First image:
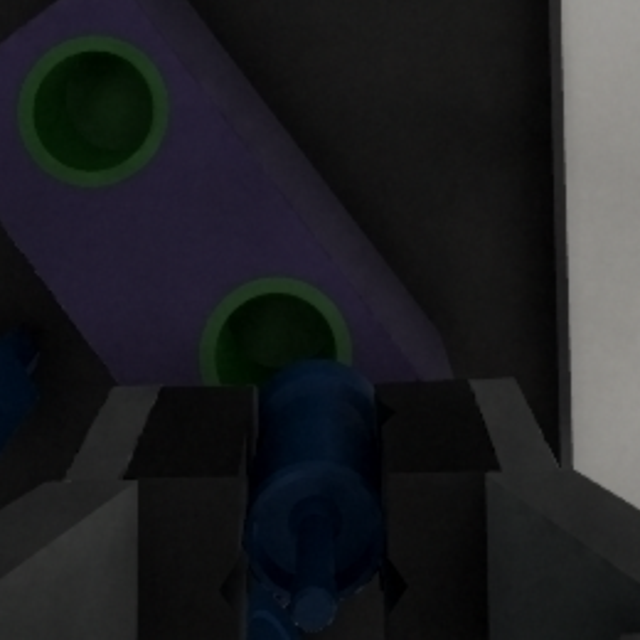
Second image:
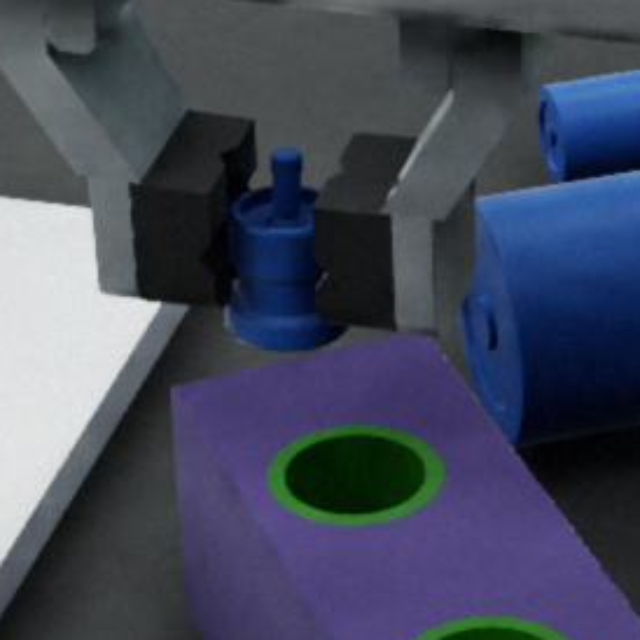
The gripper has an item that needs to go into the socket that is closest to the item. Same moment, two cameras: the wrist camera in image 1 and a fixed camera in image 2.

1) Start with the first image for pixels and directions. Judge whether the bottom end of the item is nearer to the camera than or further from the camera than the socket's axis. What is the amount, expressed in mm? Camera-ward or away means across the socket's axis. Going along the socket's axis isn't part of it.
Nearer, 4.6 mm
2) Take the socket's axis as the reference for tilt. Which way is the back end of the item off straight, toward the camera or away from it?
Away from the camera, by 6°.
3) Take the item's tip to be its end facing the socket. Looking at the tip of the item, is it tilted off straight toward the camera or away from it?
Toward
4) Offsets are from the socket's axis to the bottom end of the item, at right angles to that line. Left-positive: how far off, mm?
-5.8 mm
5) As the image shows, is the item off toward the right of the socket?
Yes
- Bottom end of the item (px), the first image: [317, 420]
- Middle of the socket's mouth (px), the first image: [275, 355]
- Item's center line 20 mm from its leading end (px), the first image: [313, 585]
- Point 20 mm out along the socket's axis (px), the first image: [263, 443]
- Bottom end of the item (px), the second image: [288, 325]
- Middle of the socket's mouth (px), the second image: [355, 474]
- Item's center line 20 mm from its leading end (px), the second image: [286, 170]
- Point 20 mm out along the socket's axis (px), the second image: [349, 335]
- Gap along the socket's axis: 23.0 mm
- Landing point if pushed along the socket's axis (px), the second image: [295, 485]
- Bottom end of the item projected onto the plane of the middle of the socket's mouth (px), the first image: [319, 324]
